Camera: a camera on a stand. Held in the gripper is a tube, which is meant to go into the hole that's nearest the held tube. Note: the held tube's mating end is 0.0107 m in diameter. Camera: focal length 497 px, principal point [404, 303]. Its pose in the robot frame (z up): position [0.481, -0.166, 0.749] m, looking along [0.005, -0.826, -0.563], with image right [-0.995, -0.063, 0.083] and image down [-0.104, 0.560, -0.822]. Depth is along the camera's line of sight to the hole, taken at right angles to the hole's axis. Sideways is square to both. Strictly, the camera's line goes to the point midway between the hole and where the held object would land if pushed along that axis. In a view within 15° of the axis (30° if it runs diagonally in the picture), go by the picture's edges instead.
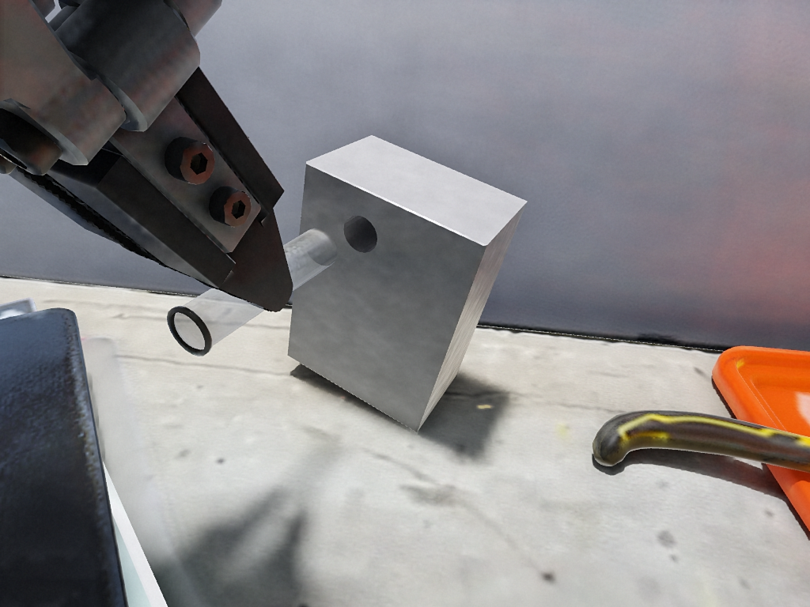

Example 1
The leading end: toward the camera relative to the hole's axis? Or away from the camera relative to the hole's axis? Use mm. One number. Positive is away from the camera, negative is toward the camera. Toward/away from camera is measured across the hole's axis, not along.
1

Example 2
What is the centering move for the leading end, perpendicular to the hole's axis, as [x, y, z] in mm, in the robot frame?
[-2.2, 1.0, -1.8]

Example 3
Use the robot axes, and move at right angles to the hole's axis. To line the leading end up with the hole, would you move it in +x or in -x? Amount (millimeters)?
-x, 2 mm

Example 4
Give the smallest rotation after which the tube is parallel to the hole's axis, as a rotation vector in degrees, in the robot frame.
[0, 0, 0]

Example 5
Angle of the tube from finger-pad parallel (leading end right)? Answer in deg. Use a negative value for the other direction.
-1

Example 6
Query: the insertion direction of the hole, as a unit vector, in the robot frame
[-0.42, -0.91, 0.00]

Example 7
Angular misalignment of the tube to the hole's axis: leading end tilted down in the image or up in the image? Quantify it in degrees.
0 degrees

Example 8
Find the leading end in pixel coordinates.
[320, 247]

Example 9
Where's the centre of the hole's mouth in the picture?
[360, 234]

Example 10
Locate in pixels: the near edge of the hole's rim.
[373, 225]

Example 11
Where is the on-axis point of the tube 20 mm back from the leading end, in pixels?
[269, 280]

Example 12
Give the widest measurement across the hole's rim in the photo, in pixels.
40 px

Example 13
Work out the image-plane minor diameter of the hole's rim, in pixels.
30 px

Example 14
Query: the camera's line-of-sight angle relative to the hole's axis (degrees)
40 degrees

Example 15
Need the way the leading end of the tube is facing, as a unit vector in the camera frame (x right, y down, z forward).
[0.47, -0.47, 0.75]

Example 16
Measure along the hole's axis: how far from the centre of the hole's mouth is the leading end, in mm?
16 mm

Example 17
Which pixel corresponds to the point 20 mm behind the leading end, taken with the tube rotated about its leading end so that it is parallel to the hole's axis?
[269, 279]

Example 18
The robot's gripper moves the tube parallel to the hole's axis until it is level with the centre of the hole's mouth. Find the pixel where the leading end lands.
[353, 226]

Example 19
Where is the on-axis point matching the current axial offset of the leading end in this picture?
[327, 256]
